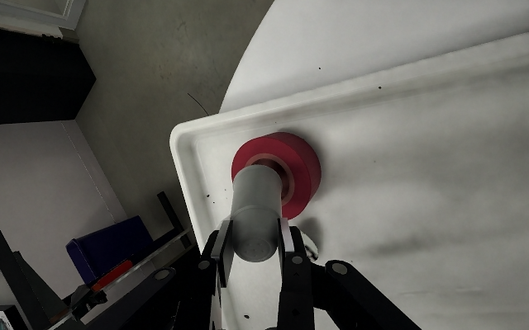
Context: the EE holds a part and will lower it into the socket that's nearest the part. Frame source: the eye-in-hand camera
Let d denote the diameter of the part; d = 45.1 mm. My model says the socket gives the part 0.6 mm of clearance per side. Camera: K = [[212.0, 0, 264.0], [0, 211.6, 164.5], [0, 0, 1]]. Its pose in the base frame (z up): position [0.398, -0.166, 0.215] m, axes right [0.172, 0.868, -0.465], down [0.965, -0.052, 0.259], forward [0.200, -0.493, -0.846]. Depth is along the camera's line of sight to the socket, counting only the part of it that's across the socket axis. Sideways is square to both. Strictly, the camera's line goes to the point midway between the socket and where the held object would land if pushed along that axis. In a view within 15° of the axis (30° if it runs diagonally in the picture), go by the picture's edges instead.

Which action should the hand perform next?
Swing the part's tail end 25 deg up in the image and 16 deg away from the camera, pivoting on its leading end. Move the part 1.7 mm down in the image and 1.2 mm toward the camera. Then slide it straight in.
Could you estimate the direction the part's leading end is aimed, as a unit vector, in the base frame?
[-0.26, -0.42, -0.87]
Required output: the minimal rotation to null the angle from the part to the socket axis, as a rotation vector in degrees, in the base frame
[25, -15, 0]
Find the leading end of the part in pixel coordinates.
(257,186)
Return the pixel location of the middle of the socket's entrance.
(267,181)
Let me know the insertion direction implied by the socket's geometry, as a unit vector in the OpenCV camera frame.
[0.47, -0.26, 0.85]
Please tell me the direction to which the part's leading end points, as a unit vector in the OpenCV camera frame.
[-0.01, -0.45, 0.89]
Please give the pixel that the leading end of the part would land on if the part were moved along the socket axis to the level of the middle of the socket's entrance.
(265,180)
